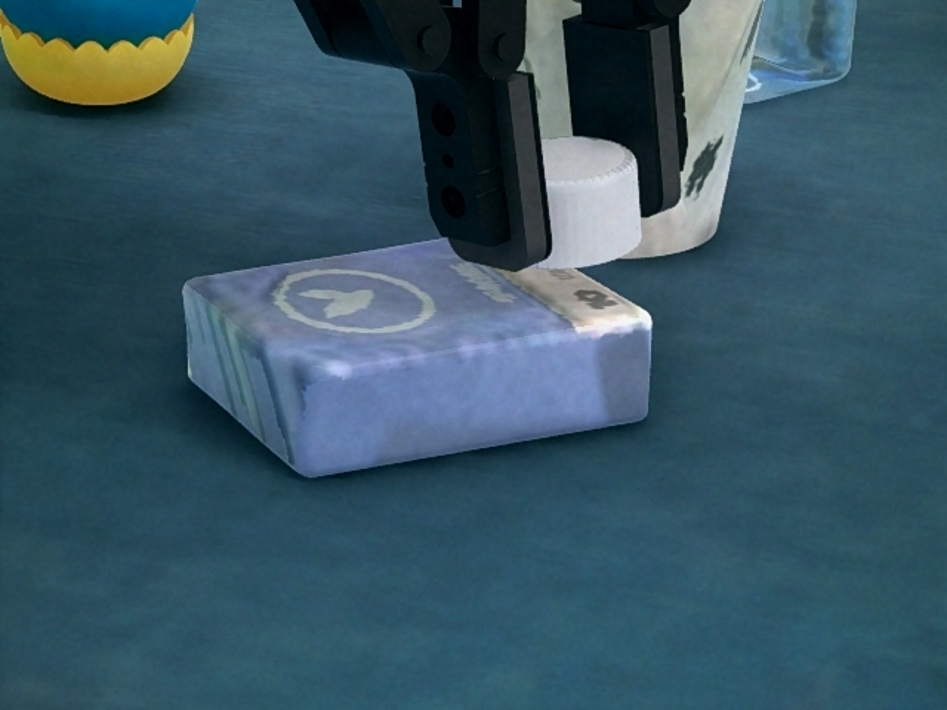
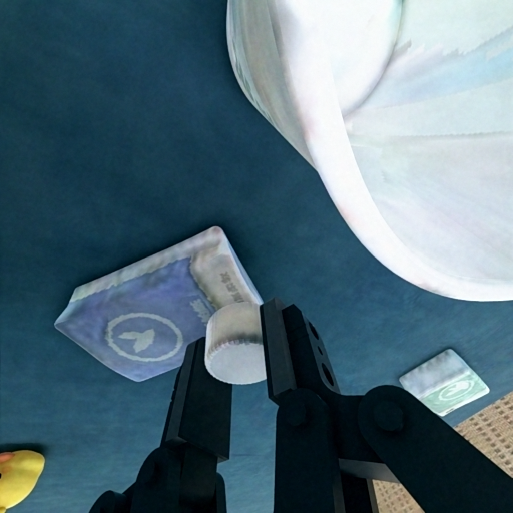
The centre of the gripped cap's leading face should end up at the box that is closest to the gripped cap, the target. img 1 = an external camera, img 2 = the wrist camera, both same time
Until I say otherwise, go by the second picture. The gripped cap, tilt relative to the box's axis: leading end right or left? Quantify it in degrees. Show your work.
Leading end at (243, 327)
10 mm back along its center line: (244, 348)
If it were straight, that would be at (247, 347)
The difference has a component of 2.8 px left
At about 2.59 px/mm, that's 2.8 / 2.59 = 1.1 mm
Its back end leans asin(1.1 / 10) = 6° that way, so its leading end points right
Answer: right, 6 degrees
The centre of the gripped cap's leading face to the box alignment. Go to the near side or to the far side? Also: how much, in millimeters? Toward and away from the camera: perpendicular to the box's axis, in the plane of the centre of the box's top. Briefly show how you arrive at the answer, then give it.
The second picture: leading end at (243, 327), box at (173, 330)
The first picture: leading end at (564, 241), box at (414, 293)
Let g be the gap along the axis, d the offset away from the second picture's camera, and s the offset to the right in the second picture
s ≈ 29.1 mm
In the second picture it looks -0.9 mm out along the axis: 0.77 g + 0.63 d - 0.1 s = -0.9
In the first picture it looks 11.2 mm out along the axis: 0.93 g - 0.36 d + 0.03 s = 11.2
Solving: g = 8.4 mm, d = -7.0 mm
Answer: far side, 7.0 mm
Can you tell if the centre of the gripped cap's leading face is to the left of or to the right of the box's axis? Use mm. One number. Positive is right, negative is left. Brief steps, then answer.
Leading end at (243, 327), box at (173, 330)
Gap along the axis ≈ 8.3 mm
Pushed straight on, it lands at (240, 312)
Its miss has a component of 68.1 px right
Scale that way ≈ 2.34 px/mm
Offset = 68.1 / 2.34 = 29.1 mm
Answer: 29.1
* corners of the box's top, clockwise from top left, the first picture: (177, 276), (514, 224), (653, 310), (302, 370)
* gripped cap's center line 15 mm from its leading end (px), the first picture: (560, 168)
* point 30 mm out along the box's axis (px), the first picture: (421, 144)
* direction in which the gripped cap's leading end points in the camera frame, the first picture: [0.06, 0.92, 0.38]
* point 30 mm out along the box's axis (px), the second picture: (167, 400)
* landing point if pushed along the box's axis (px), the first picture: (561, 282)
